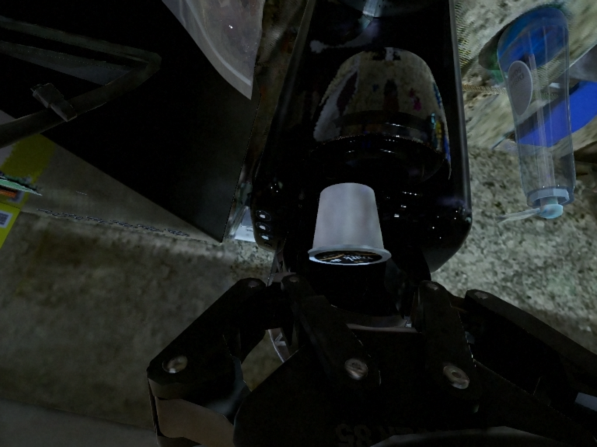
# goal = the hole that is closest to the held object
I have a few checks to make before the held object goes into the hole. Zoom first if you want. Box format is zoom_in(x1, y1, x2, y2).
zoom_in(240, 110, 440, 310)
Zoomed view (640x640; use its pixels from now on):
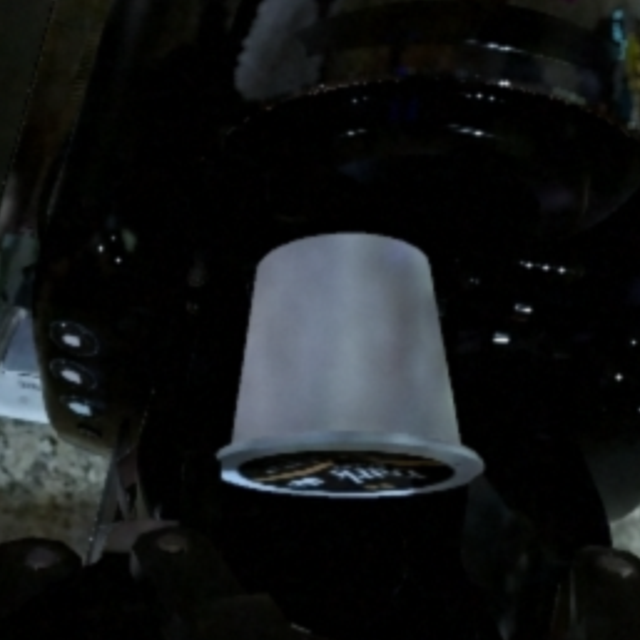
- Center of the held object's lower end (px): (341, 272)
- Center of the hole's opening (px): (417, 215)
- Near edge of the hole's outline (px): (429, 154)
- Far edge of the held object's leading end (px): (340, 305)
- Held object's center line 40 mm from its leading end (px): (344, 458)
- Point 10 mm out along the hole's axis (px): (412, 259)
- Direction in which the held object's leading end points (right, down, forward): [0.05, -0.95, 0.32]
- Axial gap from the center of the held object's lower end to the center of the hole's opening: 12.6 mm
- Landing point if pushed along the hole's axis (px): (347, 219)
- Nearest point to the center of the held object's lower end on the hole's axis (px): (411, 270)
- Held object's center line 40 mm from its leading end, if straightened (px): (318, 457)
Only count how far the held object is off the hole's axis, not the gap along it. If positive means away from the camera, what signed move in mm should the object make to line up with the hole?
-4.2 mm
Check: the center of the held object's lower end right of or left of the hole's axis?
Left
